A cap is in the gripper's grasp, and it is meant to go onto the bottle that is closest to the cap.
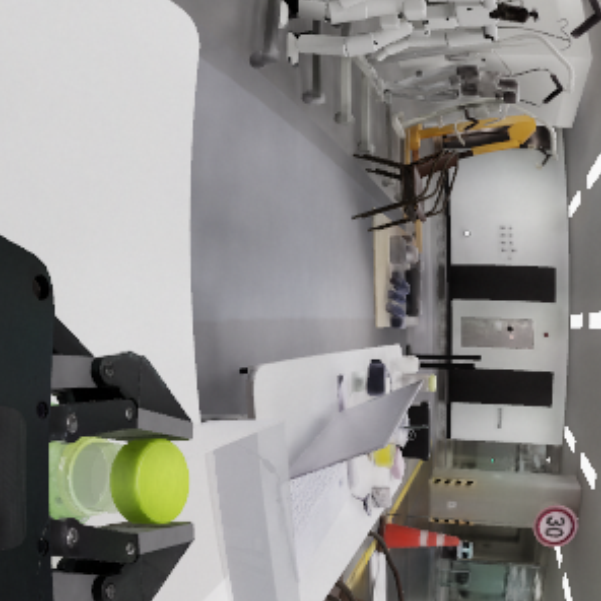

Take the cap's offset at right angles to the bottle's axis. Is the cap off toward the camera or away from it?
away
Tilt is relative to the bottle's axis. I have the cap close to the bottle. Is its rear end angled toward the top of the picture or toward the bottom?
Top
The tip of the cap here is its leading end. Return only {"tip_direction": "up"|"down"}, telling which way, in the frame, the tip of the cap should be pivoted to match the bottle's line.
{"tip_direction": "up"}
